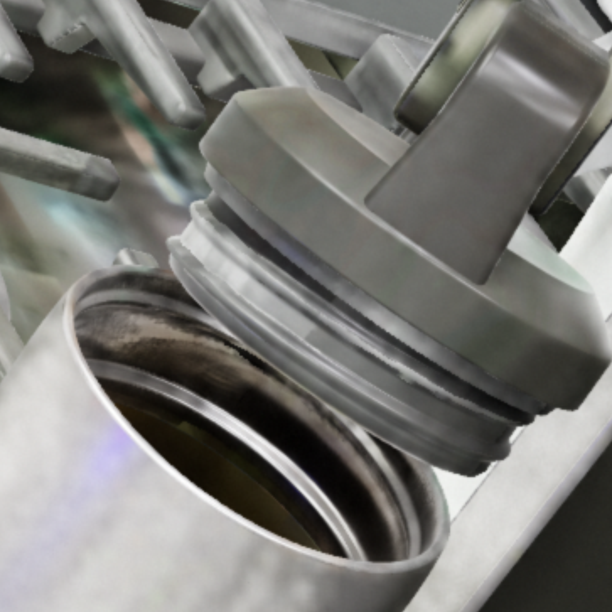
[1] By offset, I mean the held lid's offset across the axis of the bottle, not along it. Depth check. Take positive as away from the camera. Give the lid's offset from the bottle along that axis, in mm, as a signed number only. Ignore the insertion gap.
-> +8.1
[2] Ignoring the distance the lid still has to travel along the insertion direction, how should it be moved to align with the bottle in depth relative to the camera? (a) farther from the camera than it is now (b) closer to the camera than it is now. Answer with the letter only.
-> b
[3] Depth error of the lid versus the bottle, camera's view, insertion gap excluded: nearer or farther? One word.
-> farther
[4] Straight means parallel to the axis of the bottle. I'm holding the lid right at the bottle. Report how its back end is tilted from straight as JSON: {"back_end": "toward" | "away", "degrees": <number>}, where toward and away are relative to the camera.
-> {"back_end": "away", "degrees": 16}
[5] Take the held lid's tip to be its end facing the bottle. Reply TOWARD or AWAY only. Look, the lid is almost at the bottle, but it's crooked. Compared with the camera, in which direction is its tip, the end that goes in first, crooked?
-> TOWARD
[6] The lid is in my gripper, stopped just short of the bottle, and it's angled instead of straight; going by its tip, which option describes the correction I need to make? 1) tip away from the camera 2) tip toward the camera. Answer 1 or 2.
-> 1
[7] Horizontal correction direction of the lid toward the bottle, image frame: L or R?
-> L
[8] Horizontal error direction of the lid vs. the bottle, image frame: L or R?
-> R
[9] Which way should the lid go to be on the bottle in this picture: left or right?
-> left
